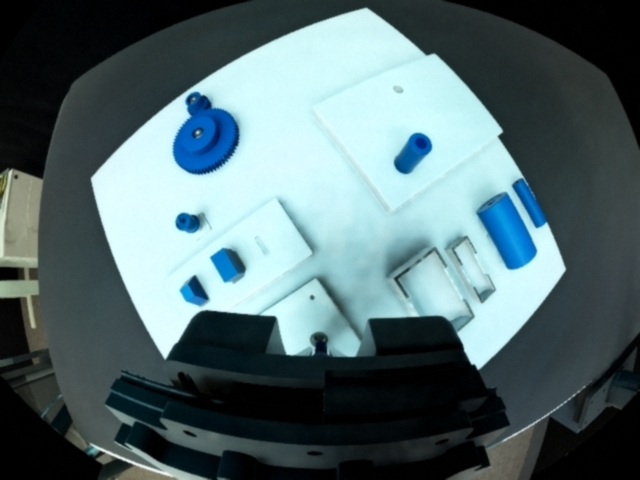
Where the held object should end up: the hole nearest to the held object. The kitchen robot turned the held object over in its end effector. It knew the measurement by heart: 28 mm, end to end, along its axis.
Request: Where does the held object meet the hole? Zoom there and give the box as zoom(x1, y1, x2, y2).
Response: zoom(270, 300, 370, 400)
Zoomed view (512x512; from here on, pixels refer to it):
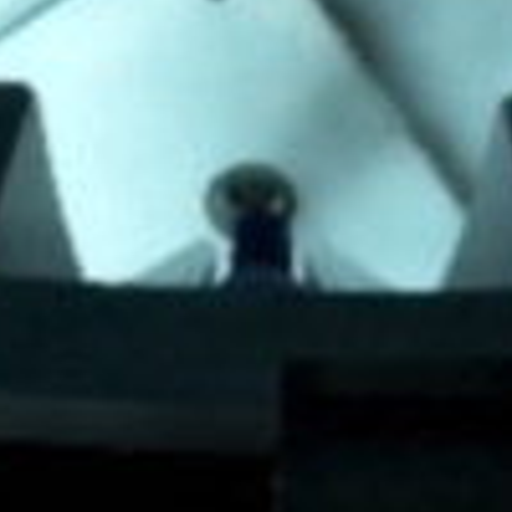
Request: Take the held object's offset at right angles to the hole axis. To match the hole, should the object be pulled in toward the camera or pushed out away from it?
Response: Pulled in
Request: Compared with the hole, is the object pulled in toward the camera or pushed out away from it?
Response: Pushed out
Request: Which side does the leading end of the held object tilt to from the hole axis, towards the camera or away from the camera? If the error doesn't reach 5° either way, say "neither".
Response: towards
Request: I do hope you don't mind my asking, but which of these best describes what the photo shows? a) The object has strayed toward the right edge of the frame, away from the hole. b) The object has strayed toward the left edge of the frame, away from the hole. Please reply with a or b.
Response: a
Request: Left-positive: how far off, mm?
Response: -2 mm
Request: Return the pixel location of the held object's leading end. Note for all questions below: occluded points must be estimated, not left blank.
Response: (261, 233)
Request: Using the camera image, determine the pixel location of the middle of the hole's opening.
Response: (250, 204)
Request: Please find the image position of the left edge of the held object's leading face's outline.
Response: (231, 232)
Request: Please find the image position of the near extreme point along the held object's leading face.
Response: (262, 207)
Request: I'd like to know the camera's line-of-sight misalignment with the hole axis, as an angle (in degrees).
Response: 18°
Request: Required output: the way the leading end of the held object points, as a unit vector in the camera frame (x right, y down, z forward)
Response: [0.02, -0.06, 1.00]
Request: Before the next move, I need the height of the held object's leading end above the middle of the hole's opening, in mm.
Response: 2 mm
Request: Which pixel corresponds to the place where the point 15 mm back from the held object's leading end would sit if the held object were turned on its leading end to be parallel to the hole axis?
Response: (260, 270)
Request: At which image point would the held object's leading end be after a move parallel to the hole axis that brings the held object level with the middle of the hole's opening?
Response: (261, 229)
